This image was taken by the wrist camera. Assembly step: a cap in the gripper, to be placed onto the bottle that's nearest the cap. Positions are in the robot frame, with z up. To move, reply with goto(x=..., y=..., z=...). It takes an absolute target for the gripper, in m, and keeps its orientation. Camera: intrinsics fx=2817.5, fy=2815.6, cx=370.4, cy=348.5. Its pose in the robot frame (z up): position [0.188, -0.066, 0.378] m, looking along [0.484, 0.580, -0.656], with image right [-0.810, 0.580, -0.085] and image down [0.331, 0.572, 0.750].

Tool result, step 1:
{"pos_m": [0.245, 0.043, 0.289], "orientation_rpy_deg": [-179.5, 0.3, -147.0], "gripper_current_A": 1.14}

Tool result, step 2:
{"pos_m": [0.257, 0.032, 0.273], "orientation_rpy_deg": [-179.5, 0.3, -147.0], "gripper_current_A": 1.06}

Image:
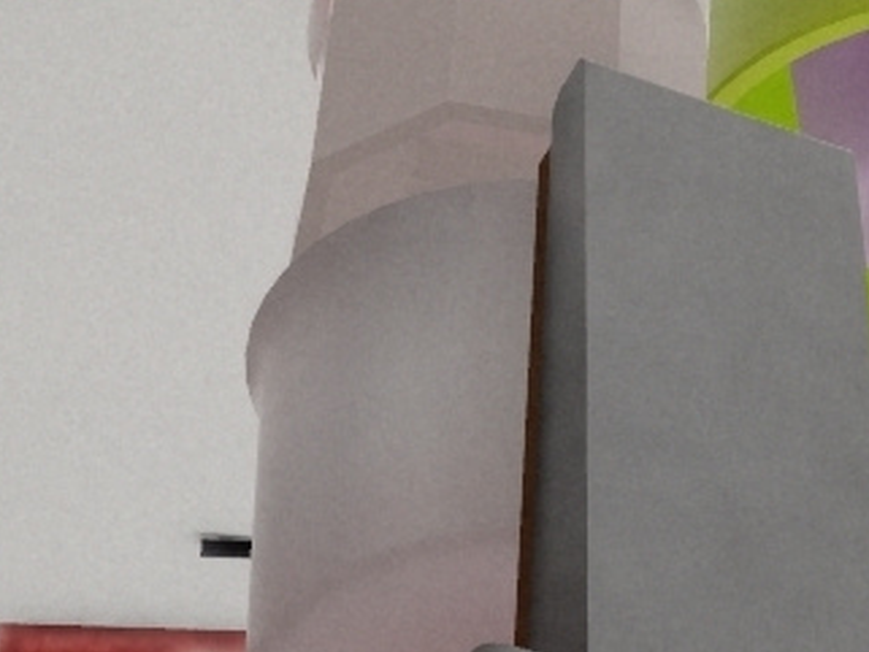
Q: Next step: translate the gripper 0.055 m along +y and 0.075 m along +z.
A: goto(x=0.257, y=0.087, z=0.348)

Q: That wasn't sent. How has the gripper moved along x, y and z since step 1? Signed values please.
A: [0.012, -0.011, -0.016]
